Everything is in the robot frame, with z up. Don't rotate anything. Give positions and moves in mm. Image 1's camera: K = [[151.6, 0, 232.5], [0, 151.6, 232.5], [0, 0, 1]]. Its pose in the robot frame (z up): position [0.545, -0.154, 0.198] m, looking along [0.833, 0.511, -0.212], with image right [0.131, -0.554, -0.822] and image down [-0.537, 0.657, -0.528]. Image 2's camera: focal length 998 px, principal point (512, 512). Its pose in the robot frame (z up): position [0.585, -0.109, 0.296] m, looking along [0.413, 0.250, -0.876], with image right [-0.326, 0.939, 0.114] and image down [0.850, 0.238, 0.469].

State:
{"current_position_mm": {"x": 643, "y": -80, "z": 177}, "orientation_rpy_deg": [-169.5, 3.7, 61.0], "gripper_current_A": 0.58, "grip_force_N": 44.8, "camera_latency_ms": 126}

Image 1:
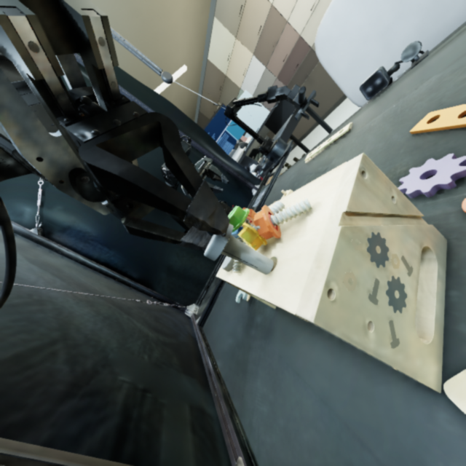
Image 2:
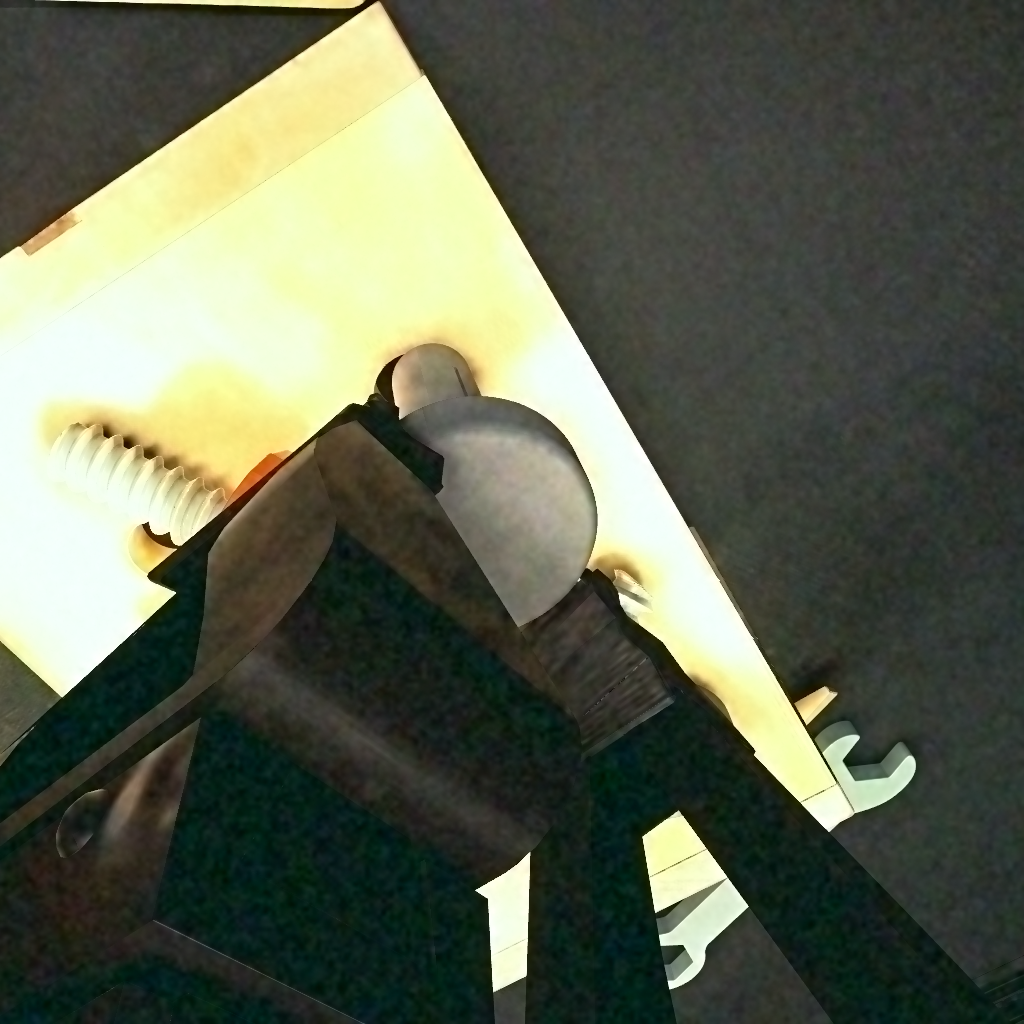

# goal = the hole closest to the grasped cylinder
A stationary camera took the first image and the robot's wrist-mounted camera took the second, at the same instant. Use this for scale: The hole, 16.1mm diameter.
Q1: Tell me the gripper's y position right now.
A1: -80
